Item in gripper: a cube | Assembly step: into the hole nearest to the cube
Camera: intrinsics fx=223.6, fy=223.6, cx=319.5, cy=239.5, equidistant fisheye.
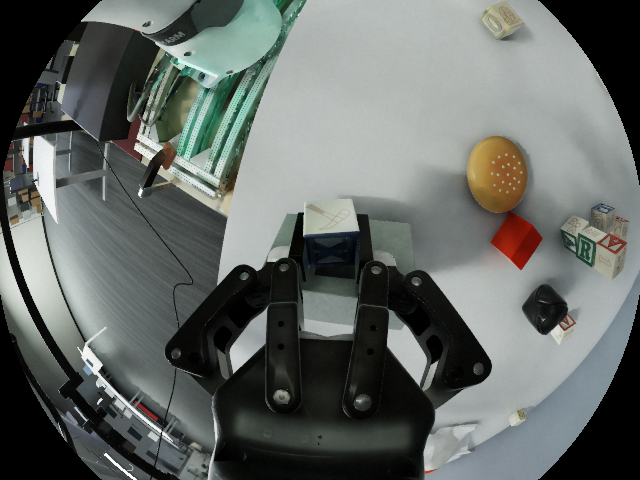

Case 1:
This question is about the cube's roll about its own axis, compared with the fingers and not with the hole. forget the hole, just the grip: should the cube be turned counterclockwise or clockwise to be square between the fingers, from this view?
clockwise

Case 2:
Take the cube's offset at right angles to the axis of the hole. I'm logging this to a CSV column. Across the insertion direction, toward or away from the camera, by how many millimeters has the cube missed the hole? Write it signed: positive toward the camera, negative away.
-5

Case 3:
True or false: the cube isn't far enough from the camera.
False

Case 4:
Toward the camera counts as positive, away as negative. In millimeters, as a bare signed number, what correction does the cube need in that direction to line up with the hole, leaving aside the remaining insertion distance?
5

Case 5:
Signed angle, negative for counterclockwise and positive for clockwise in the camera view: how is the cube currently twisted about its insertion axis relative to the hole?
-13°

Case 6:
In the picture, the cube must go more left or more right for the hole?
More right

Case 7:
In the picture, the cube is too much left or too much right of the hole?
Too much left

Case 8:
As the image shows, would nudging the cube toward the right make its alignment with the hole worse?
No
